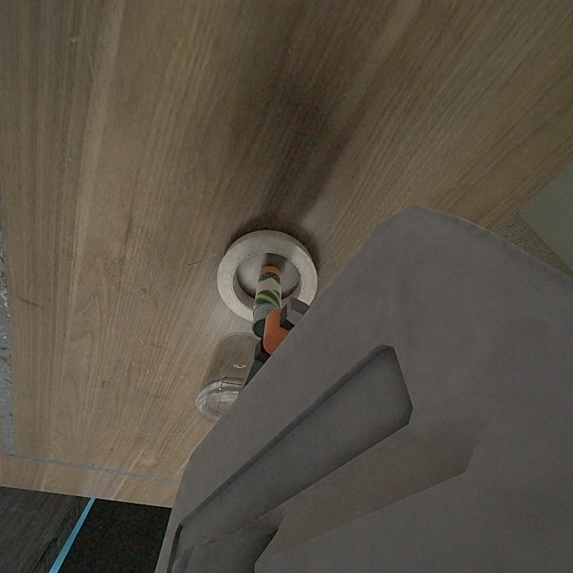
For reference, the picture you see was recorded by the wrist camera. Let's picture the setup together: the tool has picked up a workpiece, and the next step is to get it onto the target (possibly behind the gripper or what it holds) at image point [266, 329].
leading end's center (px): (282, 321)
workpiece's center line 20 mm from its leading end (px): (282, 340)
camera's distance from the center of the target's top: 17.9 cm
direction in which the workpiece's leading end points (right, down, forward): [0.00, -0.48, 0.88]
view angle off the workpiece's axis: 38.5 degrees
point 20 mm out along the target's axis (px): (265, 347)
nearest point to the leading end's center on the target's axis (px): (265, 335)
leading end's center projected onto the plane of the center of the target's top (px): (282, 315)

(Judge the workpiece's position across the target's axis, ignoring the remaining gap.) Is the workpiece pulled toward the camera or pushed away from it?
pulled

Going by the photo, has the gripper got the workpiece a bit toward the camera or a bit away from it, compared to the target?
A bit toward the camera, 14.3 mm.
